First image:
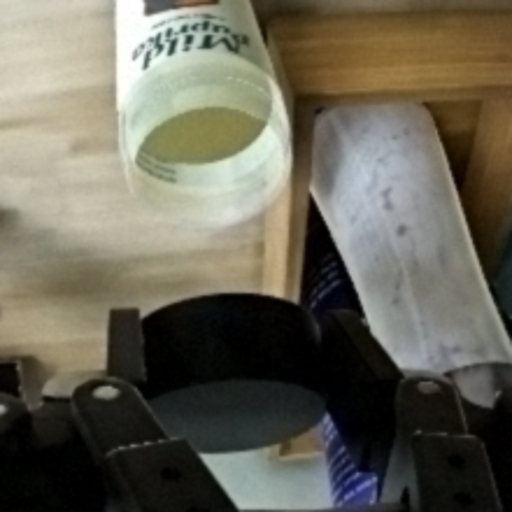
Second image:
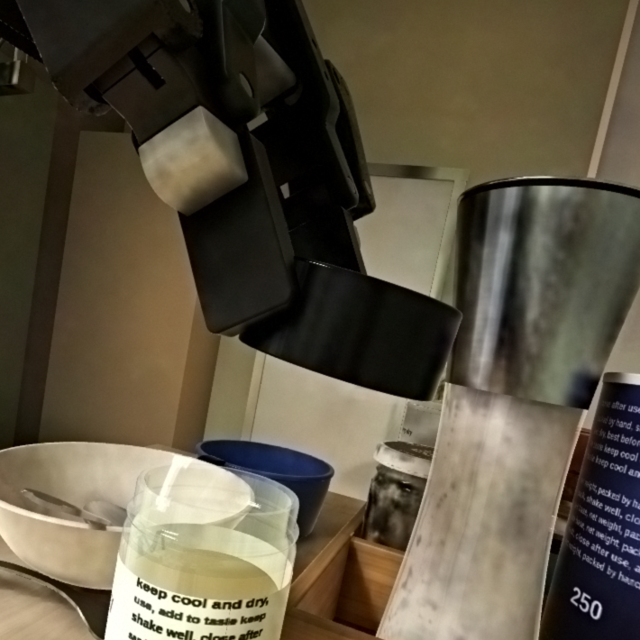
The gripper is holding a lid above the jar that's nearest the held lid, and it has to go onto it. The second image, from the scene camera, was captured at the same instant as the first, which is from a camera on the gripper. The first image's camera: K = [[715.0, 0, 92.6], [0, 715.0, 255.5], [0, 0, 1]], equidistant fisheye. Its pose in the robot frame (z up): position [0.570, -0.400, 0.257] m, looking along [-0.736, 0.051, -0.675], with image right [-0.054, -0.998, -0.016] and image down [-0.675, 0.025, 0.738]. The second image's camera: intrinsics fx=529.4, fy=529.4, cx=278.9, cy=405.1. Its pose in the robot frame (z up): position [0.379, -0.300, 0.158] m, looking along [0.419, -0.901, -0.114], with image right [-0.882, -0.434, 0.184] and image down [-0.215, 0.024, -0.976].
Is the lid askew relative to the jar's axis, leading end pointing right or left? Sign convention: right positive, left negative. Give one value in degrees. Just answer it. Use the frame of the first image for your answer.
2
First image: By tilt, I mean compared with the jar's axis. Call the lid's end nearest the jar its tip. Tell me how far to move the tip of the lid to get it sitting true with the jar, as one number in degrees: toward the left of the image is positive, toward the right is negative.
2°
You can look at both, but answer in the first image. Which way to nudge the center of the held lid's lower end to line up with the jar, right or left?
Right
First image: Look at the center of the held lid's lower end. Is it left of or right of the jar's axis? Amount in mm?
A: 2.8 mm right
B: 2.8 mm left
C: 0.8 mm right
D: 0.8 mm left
B
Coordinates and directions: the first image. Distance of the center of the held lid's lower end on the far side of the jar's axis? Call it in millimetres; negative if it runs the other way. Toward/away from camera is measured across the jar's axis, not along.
24.8
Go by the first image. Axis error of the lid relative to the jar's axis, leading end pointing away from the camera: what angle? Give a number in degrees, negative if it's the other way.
-7
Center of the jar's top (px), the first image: (209, 170)
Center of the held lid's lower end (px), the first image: (222, 343)
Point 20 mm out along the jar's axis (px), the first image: (218, 224)
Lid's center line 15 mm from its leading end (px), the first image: (226, 398)
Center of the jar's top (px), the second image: (220, 485)
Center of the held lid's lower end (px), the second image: (334, 368)
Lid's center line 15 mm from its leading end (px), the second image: (354, 308)
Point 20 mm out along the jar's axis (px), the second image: (233, 413)
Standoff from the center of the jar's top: 37.0 mm
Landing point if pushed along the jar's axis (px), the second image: (305, 512)
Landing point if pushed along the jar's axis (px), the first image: (209, 236)
